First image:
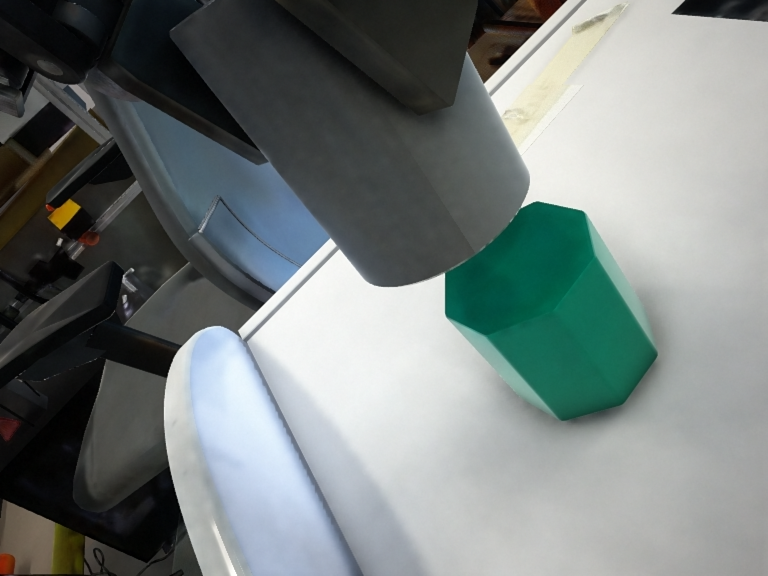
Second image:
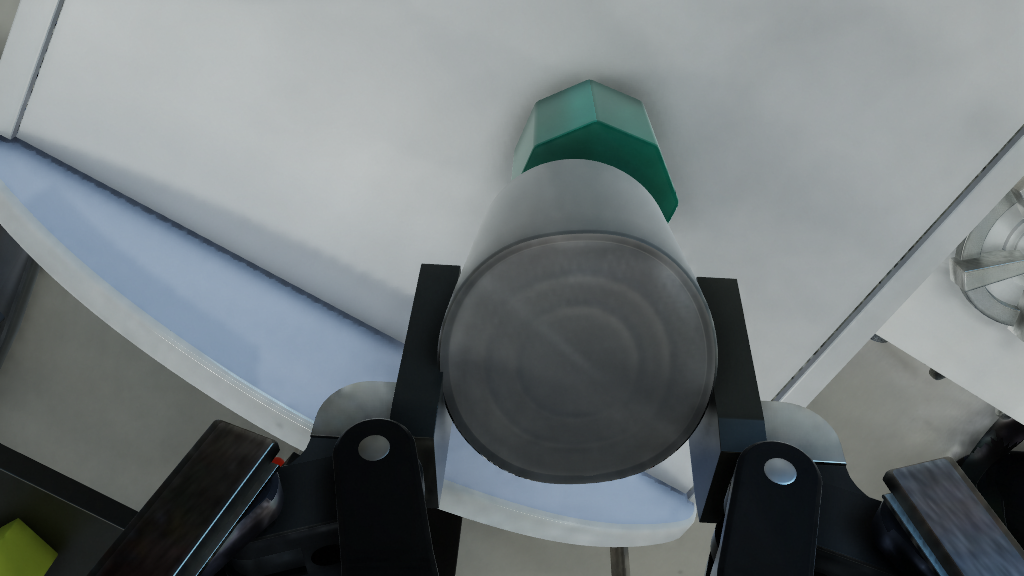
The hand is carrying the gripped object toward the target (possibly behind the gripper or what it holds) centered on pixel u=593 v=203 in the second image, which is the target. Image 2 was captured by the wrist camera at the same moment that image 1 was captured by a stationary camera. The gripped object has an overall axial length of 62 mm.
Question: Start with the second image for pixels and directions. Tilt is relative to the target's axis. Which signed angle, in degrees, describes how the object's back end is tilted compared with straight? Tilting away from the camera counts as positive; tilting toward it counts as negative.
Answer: -9°

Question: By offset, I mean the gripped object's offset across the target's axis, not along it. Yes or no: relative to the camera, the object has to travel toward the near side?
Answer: Yes

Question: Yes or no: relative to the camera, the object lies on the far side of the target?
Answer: Yes

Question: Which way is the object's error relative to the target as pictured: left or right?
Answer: Left

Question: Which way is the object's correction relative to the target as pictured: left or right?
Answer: Right

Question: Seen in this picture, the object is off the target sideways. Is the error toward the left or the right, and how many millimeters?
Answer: Toward the left, 6 mm
